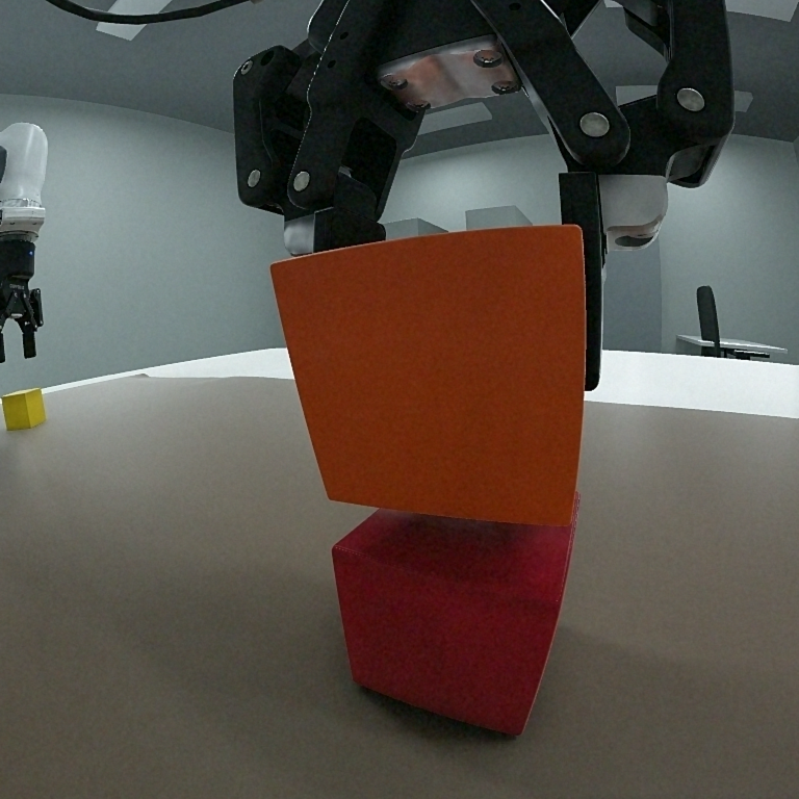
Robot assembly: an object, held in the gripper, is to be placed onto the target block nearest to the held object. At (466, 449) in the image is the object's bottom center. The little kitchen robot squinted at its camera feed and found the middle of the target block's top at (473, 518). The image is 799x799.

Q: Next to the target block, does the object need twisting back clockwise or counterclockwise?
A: clockwise

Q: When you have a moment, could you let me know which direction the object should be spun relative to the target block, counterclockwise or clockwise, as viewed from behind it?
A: Clockwise

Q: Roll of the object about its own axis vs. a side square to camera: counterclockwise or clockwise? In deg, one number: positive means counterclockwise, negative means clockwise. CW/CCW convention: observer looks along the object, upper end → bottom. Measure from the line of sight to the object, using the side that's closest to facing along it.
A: -14.5

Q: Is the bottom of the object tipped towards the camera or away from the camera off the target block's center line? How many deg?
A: 12.6° away

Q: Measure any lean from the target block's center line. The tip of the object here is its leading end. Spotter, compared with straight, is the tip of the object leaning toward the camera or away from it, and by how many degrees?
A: Away from the camera, 12.6°

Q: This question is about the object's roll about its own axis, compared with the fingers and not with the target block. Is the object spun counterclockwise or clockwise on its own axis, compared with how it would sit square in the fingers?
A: counterclockwise

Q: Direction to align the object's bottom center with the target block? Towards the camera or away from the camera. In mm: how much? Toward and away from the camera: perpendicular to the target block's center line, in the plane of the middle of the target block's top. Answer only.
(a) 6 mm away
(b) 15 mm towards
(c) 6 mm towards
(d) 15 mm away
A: c

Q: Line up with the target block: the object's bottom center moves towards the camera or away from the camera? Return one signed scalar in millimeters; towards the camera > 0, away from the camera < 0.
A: +6
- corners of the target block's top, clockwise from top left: (326, 546), (422, 468), (582, 488), (563, 603)
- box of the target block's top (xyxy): [326, 468, 582, 603]
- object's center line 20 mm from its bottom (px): (460, 370)
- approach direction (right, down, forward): [0.04, 0.98, 0.20]
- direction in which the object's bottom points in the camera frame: [0.14, 0.91, 0.39]
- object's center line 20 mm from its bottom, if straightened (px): (466, 365)
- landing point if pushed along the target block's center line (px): (465, 505)
